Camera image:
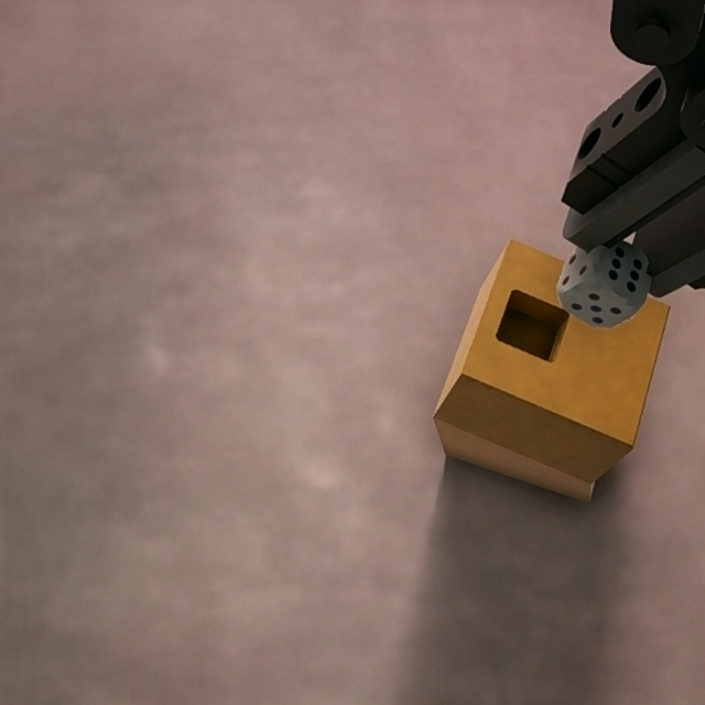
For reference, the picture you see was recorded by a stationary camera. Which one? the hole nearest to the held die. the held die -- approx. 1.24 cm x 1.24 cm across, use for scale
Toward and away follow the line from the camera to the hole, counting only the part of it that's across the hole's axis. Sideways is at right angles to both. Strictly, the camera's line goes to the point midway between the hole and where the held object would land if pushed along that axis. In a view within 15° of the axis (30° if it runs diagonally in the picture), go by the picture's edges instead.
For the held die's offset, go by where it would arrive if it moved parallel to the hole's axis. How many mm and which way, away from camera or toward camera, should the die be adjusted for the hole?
4 mm away from the camera.

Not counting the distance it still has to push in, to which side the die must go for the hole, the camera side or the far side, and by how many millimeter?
To the far side, 4 mm.

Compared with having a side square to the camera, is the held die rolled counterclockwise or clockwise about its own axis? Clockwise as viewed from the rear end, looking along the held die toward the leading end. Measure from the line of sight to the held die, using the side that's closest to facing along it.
Counterclockwise

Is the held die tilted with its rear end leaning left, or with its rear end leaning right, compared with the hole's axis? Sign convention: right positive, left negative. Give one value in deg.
15

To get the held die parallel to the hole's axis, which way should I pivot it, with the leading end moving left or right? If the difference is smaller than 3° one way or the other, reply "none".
Right

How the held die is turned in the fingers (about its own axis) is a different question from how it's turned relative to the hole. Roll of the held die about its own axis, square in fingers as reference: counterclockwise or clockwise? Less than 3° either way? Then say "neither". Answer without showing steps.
neither
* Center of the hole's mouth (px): (533, 325)
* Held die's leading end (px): (583, 293)
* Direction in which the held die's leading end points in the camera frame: [-0.42, 0.31, 0.85]
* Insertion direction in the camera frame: [-0.17, 0.43, 0.89]
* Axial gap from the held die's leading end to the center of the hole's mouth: 25 mm
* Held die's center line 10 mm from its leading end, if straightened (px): (603, 267)
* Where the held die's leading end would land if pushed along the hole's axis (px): (540, 349)
